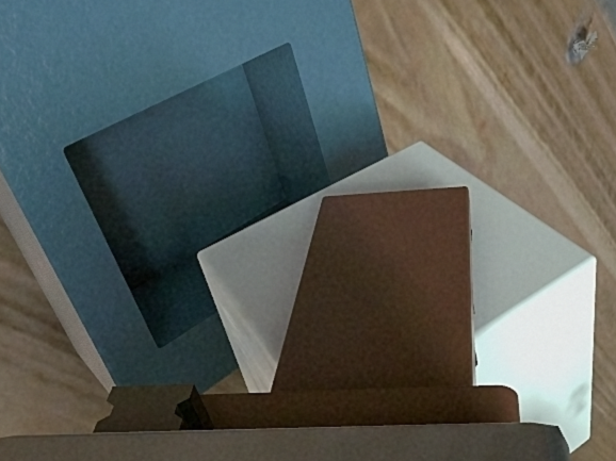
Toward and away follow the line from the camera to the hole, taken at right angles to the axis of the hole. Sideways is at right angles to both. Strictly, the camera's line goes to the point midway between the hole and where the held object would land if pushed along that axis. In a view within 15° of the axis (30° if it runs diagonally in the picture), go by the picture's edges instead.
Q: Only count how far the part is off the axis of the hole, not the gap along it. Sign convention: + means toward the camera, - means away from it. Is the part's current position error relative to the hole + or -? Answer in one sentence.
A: The error is -.
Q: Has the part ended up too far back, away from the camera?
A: Yes
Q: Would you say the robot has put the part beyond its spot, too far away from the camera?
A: Yes
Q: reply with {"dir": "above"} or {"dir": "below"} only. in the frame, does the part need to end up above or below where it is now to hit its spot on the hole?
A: {"dir": "above"}
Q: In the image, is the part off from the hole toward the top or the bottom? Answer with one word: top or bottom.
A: bottom
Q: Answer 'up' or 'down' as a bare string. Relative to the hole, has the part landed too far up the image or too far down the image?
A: down
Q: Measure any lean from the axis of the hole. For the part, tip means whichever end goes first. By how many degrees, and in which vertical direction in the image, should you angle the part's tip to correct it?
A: 11° down
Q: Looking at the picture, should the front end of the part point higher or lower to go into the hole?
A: lower
